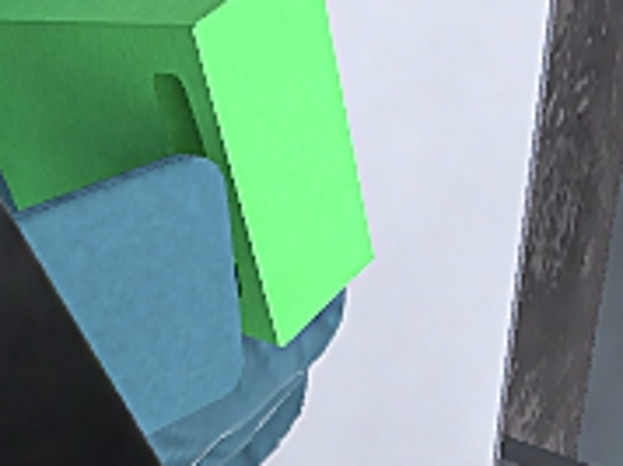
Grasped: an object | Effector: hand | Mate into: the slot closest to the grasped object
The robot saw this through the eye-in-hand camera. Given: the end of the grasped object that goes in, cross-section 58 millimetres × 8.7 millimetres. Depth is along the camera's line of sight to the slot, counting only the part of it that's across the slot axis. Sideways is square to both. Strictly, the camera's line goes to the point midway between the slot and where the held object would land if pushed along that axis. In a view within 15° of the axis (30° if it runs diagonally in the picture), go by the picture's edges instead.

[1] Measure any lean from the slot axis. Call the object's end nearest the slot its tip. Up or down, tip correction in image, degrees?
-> Up 15°

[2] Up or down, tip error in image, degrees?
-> Down 15°

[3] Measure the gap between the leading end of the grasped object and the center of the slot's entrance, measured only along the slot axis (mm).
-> 8.9

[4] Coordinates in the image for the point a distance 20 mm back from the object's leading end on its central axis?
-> (153, 301)

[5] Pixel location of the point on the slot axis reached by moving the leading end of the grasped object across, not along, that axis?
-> (175, 212)

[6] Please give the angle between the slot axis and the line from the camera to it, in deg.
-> 55

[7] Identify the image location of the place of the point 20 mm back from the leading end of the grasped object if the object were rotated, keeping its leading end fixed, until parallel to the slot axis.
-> (165, 323)

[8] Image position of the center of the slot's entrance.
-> (200, 191)

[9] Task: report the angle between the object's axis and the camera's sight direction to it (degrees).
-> 55

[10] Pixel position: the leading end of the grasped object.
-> (225, 270)

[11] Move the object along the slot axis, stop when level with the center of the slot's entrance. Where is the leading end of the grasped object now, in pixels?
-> (250, 248)
